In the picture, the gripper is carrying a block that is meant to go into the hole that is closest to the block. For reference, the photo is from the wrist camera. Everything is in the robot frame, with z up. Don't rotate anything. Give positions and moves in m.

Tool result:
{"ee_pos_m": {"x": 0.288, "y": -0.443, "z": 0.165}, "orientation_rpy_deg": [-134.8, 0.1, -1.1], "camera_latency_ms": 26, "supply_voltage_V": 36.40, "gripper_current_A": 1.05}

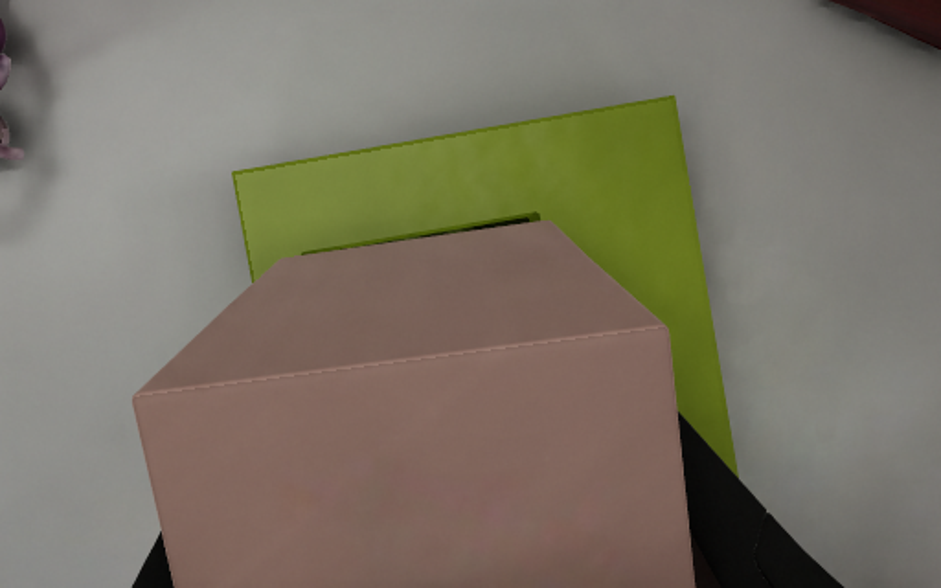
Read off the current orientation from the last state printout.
[-134.8, 0.1, -1.1]

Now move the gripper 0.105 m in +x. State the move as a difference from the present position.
{"x": 0.105, "y": 0.000, "z": 0.000}
